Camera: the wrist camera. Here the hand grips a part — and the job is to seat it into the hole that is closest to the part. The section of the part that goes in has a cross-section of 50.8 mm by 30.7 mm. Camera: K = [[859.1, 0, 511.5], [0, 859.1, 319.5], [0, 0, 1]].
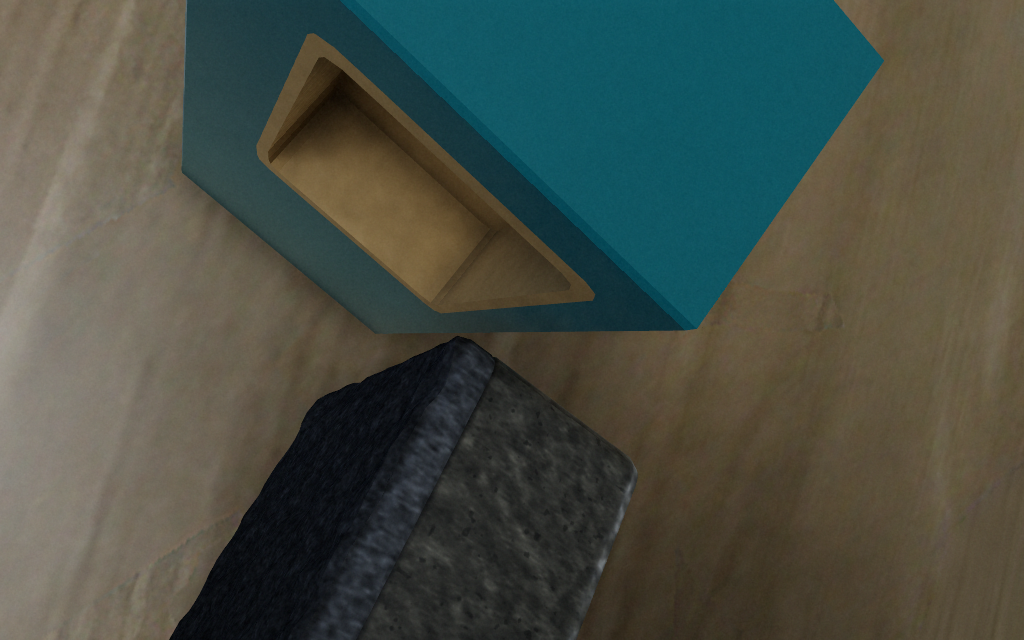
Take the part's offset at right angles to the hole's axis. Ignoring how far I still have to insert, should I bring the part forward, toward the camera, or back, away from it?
I should bring it forward.
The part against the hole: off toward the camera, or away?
away
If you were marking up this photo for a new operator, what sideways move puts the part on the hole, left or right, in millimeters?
Left, 25.3 mm
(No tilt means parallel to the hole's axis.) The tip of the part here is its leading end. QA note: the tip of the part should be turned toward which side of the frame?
Right
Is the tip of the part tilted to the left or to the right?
The tip is tilted to the left.
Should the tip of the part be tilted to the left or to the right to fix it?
The tip should be tilted to the right.
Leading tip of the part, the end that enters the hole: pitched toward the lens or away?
Away
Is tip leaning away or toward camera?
away
